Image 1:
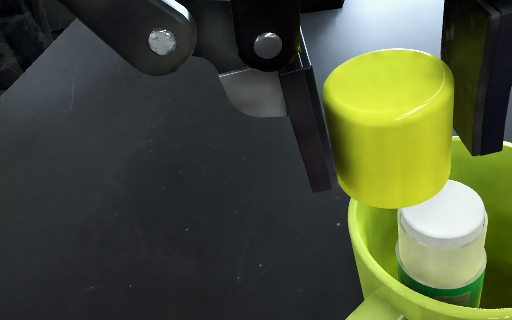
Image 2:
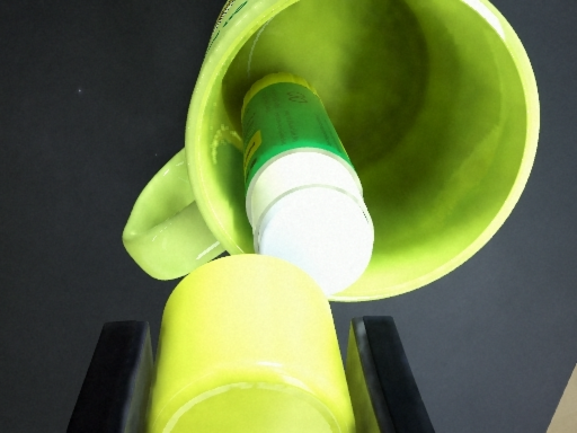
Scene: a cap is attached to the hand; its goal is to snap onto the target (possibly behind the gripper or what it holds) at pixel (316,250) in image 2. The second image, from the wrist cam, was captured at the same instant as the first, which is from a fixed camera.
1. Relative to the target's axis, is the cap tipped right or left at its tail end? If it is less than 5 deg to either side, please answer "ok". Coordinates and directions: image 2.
ok
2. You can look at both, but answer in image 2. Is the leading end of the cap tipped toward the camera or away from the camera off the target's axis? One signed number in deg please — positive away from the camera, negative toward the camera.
-1
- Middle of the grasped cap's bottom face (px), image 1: [390, 166]
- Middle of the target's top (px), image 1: [441, 205]
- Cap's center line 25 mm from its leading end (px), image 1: [385, 95]
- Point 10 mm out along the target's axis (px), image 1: [441, 183]
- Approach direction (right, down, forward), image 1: [0.26, 0.72, 0.64]
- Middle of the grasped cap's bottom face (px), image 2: [247, 327]
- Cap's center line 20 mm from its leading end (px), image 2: [249, 405]
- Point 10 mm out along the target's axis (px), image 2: [322, 274]
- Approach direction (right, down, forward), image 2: [-0.07, -0.42, 0.90]
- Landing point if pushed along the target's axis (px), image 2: [246, 262]
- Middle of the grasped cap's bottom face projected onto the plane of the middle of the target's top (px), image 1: [394, 220]
